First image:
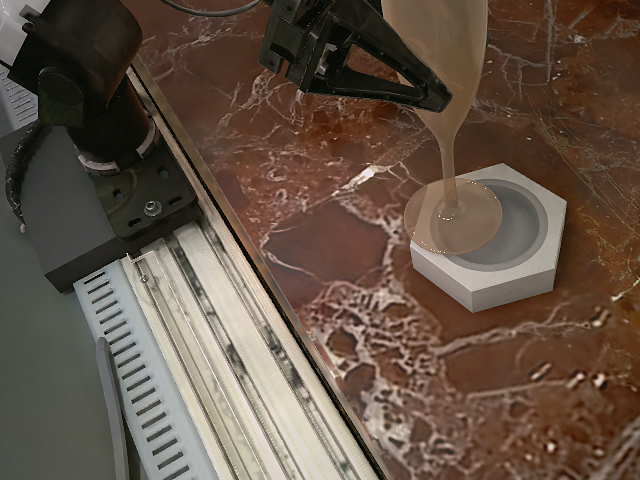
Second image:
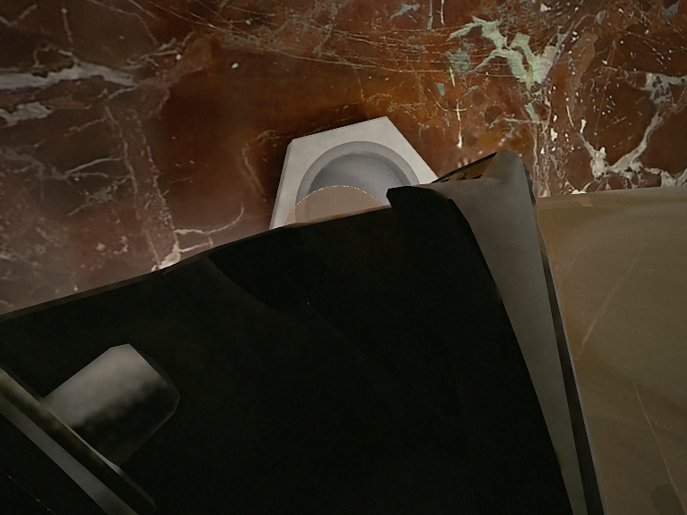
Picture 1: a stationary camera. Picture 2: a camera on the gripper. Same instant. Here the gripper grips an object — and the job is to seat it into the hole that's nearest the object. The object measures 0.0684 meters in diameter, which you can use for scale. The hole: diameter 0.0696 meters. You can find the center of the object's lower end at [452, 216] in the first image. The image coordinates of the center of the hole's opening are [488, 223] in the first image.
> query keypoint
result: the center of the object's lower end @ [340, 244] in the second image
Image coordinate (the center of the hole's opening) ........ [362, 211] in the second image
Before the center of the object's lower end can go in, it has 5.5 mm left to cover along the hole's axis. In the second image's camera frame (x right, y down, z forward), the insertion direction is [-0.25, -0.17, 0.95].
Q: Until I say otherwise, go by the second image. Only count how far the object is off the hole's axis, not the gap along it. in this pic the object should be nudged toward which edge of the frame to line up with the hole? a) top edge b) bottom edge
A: a
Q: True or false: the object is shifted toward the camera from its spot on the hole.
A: True
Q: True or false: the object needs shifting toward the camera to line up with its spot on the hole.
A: False
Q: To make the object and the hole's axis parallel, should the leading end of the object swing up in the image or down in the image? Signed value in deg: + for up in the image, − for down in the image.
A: 0
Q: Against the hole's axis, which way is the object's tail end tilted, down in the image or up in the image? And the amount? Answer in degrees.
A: 0 degrees
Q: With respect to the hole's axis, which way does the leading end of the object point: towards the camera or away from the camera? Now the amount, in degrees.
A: 1 degree away
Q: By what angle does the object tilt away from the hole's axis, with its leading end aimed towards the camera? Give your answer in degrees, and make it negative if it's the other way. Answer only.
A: -1
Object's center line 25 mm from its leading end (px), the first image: [450, 193]
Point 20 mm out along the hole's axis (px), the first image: [487, 205]
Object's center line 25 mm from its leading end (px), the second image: [350, 250]
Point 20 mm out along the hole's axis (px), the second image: [373, 212]
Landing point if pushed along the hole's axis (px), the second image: [337, 243]
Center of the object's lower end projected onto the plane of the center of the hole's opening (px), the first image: [452, 221]
